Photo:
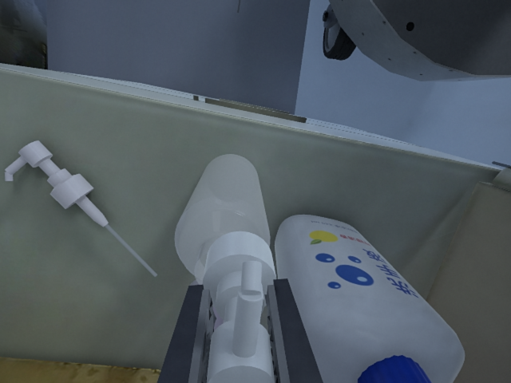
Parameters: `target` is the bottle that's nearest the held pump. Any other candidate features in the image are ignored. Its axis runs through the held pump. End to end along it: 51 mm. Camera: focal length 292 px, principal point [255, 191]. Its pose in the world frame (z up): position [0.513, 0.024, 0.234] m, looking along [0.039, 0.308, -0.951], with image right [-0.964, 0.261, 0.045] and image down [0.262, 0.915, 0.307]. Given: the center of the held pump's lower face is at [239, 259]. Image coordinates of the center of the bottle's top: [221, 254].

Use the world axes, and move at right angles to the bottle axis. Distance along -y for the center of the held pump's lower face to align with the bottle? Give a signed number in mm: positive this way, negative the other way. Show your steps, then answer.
Move right ≈ -7.7 mm, along [-0.94, 0.35, 0.00]
Move to the far side ≈ 7.0 mm, along [0.35, 0.94, 0.00]
y: -7.7 × 0.35 + 7.0 × 0.94 = 3.9 mm
So: -3.9

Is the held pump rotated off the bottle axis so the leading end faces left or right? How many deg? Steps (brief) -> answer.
Leading end at [239, 259]
30 mm back along its center line: [240, 316]
If it were straight, that would be at [238, 314]
The difference has a component of 2.2 px right
At about 3.49 px/mm, that's 2.2 / 3.49 = 0.6 mm
Its tail end leans asin(0.6 / 30) = 1° that way, so its leading end points left
So: left, 1°

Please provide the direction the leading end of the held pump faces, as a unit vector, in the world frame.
[0.01, -0.03, -1.00]

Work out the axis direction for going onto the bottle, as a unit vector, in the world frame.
[0.00, 0.00, -1.00]

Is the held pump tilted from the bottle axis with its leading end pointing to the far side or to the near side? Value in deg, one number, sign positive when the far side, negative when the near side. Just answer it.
-1

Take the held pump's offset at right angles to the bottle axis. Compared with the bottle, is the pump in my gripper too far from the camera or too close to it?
It's too close to the camera.

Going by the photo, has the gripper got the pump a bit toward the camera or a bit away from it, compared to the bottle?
A bit toward the camera, 7.0 mm.

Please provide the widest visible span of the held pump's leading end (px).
65 px

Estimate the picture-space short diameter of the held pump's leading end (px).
56 px

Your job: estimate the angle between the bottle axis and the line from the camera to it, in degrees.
30°

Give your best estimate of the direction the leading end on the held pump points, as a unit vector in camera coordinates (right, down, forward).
[-0.06, -0.33, 0.94]

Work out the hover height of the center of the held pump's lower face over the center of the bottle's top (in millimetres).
14.7 mm

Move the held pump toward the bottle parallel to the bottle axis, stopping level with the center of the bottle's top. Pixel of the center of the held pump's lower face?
[239, 241]
